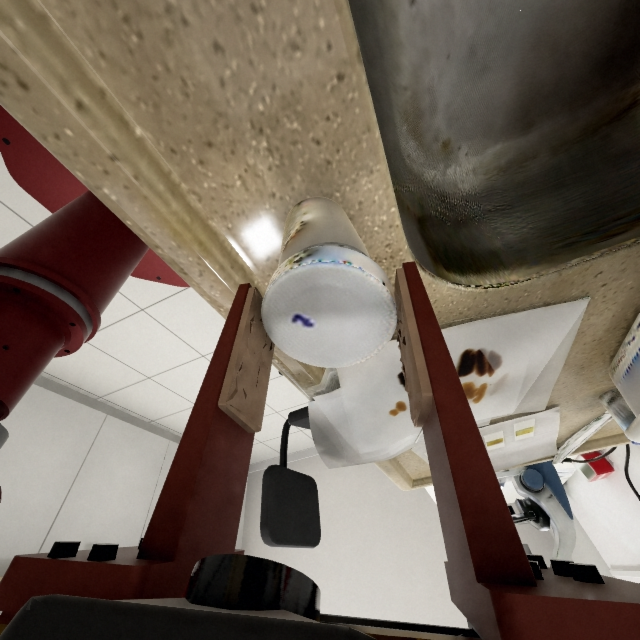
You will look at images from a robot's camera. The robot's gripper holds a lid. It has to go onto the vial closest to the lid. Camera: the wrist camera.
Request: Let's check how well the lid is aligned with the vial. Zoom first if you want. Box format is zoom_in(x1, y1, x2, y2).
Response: zoom_in(210, 160, 410, 360)
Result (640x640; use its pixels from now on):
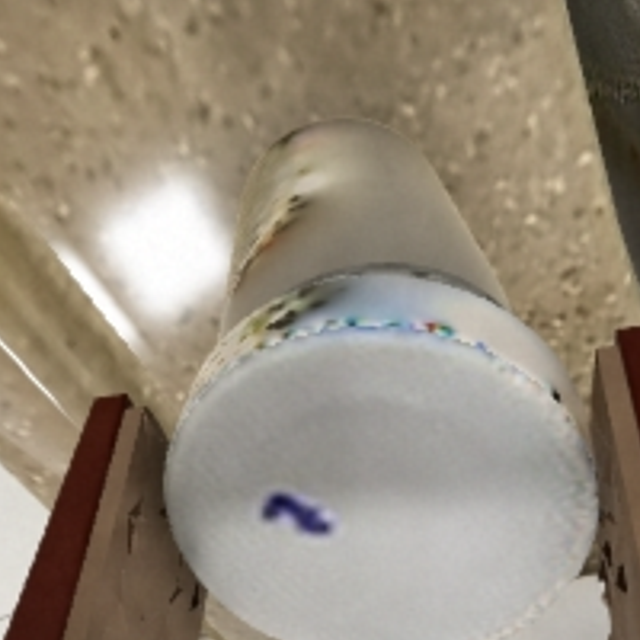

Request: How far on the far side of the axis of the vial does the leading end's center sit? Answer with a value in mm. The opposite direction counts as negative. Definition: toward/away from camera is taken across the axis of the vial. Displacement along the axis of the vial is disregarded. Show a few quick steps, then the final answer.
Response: Leading end at (382,464), vial at (376,410)
Gap along the axis ≈ 14.6 mm
Pushed straight on, it lands at (368,383)
Its miss has a component of 27.8 px to the near side
Scale that way ≈ 6.66 px/mm
Offset = 27.8 / 6.66 = 4.2 mm
Final answer: -4.2

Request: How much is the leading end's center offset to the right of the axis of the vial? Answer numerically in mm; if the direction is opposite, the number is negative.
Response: -0.4

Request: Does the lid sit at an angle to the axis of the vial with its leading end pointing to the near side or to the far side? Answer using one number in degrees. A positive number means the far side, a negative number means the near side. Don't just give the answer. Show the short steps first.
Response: If it were straight, the lid would be seen about 42° from end-on
It's seen about 36° from end-on
Its rear end leans 42 - 36 = 6° to the near side, so its leading end points to the far side
Final answer: +6

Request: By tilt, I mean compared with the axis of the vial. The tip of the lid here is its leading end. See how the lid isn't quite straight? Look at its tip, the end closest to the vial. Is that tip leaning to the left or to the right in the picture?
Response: Right

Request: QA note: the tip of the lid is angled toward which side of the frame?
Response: Right
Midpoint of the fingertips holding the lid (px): (379,450)
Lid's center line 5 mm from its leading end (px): (380,493)
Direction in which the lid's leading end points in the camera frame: [0.08, -0.62, 0.78]
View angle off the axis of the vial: 38 degrees
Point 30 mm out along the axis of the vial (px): (411,599)
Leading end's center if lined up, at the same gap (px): (391,491)
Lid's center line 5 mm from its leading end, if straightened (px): (388,496)
